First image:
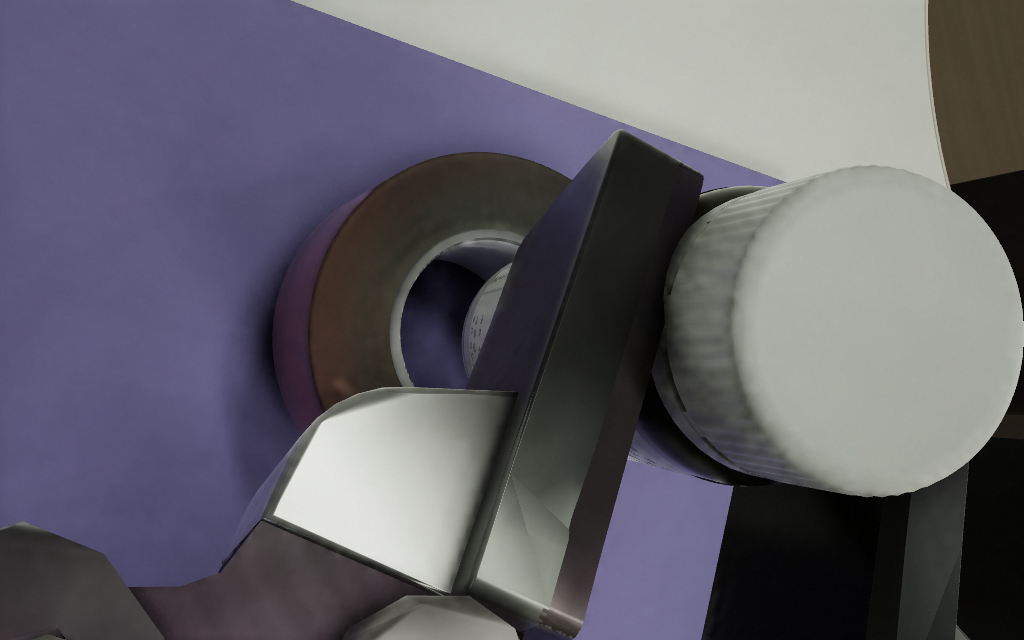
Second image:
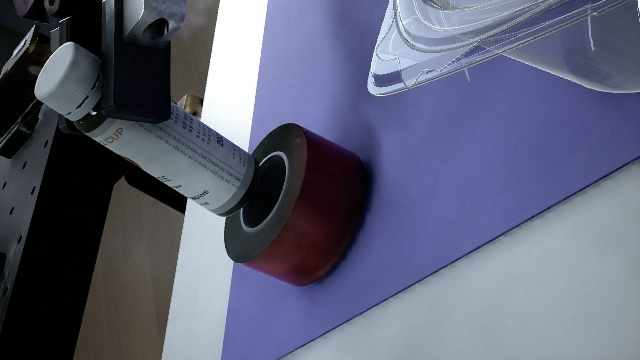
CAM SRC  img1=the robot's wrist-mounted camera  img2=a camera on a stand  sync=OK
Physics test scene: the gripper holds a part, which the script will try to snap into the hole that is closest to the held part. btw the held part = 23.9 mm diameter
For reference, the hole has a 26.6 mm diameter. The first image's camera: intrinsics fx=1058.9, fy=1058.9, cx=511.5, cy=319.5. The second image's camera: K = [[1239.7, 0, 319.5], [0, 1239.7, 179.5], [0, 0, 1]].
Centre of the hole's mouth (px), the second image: (263, 191)
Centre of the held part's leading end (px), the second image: (238, 188)
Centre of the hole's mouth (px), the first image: (493, 335)
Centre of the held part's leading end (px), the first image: (545, 344)
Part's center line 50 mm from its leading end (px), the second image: (124, 114)
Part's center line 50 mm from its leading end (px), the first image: (700, 338)
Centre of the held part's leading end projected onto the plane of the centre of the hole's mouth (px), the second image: (256, 195)
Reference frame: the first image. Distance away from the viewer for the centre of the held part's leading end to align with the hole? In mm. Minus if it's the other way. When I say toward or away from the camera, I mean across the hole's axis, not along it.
-4.4
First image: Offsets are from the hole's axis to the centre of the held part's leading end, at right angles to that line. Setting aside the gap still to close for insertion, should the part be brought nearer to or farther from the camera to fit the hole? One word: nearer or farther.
nearer
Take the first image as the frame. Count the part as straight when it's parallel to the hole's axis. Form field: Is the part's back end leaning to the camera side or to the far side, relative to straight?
The back end leans 10.1° to the camera side.
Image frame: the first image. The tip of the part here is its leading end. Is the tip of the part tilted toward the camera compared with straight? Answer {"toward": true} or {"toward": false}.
{"toward": false}
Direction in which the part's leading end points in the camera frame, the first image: [-0.24, 0.03, 0.97]
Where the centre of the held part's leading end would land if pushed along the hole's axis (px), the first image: (523, 345)
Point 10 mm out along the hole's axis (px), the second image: (239, 180)
